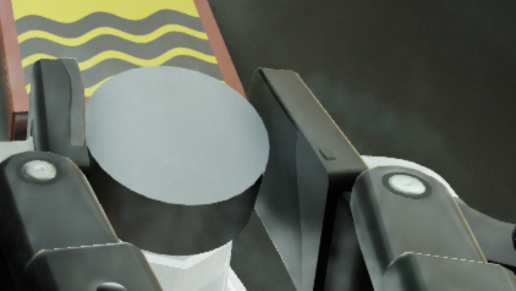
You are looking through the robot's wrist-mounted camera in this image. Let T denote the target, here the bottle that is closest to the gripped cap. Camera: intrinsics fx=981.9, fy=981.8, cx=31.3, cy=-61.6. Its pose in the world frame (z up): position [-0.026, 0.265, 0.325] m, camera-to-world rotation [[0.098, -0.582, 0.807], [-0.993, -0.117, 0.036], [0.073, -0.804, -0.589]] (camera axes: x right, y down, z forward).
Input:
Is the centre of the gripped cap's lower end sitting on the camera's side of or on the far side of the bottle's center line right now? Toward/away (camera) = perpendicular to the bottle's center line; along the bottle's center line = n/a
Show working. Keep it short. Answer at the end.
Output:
Bottom at (164, 180), bottle at (161, 204)
Gap along the axis ≈ 1.9 mm
Pushed straight on, it lands at (162, 187)
Its miss has a component of 16.7 px away from the camera
Scale that way ≈ 4.7 px/mm
Offset = 16.7 / 4.7 = 3.6 mm
So: Far side
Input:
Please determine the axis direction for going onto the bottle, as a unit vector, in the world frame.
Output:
[0.00, 0.00, -1.00]
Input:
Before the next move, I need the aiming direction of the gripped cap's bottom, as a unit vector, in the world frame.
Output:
[-0.01, -0.01, -1.00]
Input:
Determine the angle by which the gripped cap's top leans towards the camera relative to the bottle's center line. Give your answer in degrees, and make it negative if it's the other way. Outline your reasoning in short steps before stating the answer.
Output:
If it were straight, the gripped cap would be seen about 42° from end-on
It's seen about 42° from end-on
Its top leans 42 - 42 = 0°
So: 0
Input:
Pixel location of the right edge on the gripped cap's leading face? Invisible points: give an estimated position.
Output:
(254, 204)
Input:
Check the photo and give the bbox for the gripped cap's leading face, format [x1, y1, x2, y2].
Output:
[75, 115, 254, 256]
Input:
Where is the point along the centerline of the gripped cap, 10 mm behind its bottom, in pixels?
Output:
(173, 138)
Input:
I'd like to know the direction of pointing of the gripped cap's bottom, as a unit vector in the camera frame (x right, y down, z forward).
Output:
[-0.06, 0.81, 0.58]
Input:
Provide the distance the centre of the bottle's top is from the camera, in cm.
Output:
16.8 cm
